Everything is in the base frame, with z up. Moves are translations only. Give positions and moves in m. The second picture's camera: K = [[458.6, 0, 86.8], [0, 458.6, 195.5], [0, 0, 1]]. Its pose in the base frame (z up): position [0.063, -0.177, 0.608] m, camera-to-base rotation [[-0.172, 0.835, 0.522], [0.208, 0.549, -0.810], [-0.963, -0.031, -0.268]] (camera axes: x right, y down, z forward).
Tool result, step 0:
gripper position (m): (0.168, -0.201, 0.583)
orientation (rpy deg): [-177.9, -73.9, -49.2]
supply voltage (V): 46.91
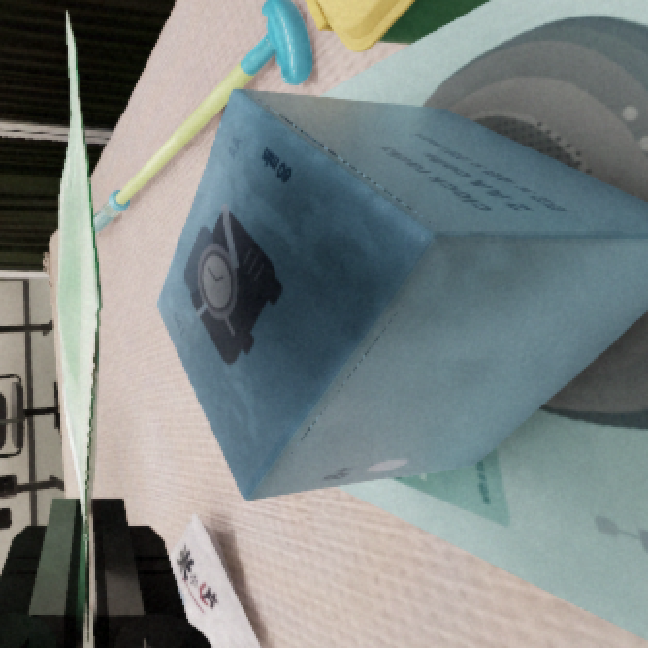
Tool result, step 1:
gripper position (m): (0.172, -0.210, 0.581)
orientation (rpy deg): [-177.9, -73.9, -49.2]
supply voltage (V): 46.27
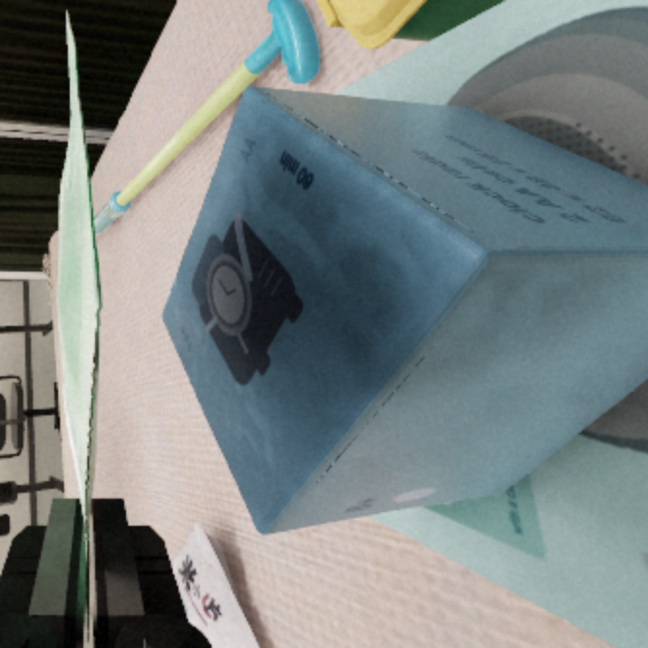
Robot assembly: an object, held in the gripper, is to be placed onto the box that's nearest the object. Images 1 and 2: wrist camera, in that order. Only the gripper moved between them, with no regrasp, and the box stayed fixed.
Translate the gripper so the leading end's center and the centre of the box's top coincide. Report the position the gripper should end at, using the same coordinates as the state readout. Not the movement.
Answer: (0.172, -0.209, 0.541)

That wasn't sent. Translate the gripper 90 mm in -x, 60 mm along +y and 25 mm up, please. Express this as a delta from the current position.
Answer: (-0.090, 0.060, 0.025)

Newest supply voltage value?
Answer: 46.27 V

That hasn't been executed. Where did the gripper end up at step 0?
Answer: (0.168, -0.201, 0.583)
